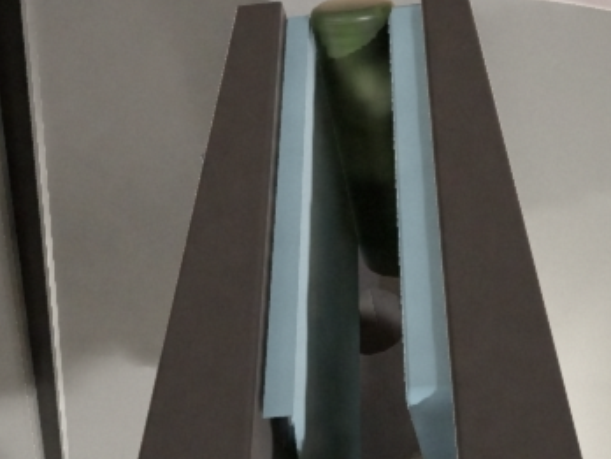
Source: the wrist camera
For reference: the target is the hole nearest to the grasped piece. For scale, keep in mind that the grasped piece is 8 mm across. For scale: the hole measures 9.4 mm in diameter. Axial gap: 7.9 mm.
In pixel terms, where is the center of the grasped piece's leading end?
[398, 262]

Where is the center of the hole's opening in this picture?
[369, 320]

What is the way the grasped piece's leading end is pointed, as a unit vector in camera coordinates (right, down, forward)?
[0.12, 0.77, 0.62]

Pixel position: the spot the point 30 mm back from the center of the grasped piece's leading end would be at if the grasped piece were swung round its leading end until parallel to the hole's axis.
[363, 61]

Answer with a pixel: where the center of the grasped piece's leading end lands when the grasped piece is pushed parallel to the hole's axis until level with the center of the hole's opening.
[405, 301]

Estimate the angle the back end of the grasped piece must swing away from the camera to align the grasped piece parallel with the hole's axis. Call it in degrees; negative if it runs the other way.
-7.8

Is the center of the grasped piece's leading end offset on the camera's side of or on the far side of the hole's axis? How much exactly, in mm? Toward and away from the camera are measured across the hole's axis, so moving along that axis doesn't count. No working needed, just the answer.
far side, 2 mm
